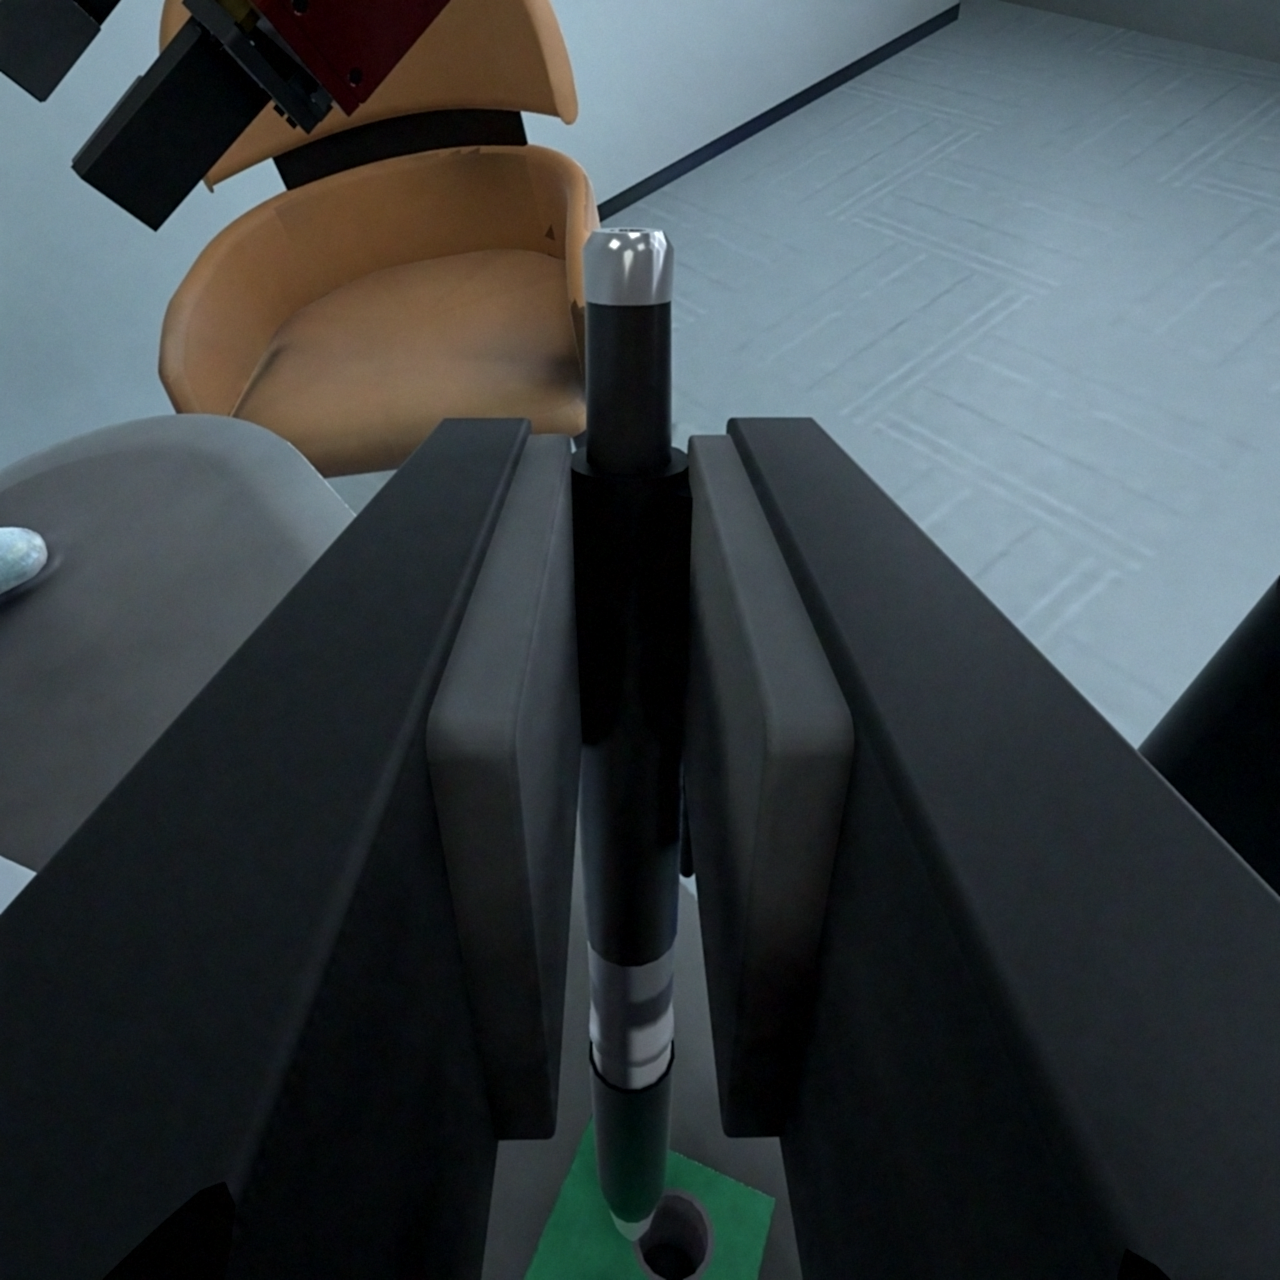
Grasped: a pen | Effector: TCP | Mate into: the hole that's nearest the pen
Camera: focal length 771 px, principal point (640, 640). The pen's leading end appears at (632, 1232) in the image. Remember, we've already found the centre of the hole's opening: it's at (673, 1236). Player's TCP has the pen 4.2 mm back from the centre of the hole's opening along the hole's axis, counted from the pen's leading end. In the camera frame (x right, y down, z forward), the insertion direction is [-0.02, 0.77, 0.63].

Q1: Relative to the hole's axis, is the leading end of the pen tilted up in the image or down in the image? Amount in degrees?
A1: down, 7.5°
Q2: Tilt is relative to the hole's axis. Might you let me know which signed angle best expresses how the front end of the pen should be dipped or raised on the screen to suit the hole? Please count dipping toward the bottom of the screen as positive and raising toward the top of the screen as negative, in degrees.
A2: -7.5°
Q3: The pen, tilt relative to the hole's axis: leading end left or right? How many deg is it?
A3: right, 1.1°
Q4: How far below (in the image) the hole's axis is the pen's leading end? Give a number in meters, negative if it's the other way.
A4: 0.0004
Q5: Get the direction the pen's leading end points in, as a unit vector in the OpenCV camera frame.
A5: [0.00, 0.85, 0.53]
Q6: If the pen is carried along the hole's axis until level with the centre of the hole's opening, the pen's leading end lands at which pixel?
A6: (632, 1239)
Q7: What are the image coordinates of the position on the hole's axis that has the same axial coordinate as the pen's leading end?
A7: (674, 1229)
